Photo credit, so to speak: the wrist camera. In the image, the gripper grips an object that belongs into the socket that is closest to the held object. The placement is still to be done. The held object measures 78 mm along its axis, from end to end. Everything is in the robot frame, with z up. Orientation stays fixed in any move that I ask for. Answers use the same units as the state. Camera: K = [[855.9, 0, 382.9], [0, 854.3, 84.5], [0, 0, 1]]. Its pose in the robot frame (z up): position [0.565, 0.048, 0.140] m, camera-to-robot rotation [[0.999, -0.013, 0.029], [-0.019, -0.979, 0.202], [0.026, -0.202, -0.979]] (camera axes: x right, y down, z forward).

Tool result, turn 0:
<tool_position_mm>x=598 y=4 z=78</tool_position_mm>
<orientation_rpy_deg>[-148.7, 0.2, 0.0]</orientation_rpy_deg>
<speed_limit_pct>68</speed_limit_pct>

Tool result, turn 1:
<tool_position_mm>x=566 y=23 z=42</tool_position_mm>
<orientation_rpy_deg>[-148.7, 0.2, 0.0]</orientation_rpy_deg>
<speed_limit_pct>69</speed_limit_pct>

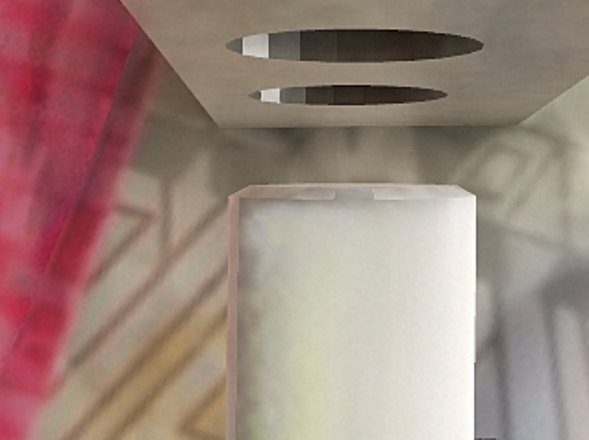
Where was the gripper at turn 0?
x=598 y=4 z=78

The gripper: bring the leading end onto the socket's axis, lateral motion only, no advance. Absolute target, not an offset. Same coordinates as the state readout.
x=566 y=23 z=44
